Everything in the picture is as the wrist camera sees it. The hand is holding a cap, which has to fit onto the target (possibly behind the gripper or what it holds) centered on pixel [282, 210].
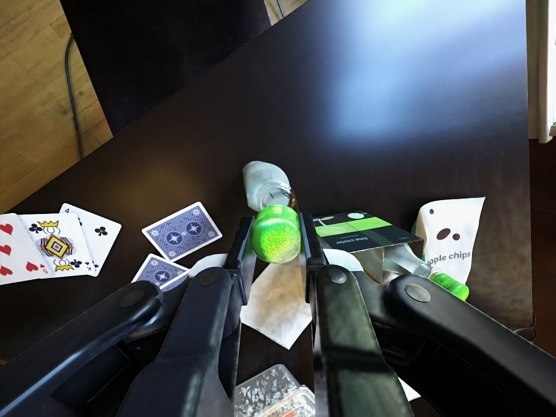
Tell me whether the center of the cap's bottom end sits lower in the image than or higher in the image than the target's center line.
lower
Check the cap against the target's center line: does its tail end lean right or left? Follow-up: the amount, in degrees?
left, 15°
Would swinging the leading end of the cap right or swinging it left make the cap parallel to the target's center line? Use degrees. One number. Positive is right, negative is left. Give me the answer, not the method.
-15
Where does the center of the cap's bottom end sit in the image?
(277, 225)
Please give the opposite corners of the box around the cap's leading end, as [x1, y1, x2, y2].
[254, 204, 300, 245]
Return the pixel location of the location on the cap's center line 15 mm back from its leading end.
(276, 239)
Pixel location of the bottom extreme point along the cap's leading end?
(277, 245)
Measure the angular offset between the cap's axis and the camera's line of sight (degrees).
27°
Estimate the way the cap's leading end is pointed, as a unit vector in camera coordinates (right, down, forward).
[0.05, -0.36, 0.93]
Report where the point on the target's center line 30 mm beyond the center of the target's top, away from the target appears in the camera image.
(299, 231)
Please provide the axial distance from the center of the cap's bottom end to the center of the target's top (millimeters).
6 mm
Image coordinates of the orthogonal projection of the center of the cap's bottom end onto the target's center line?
(285, 214)
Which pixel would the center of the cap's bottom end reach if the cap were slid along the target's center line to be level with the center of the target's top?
(275, 221)
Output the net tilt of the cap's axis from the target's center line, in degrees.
15°
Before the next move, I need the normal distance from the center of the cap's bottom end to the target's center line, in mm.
8 mm
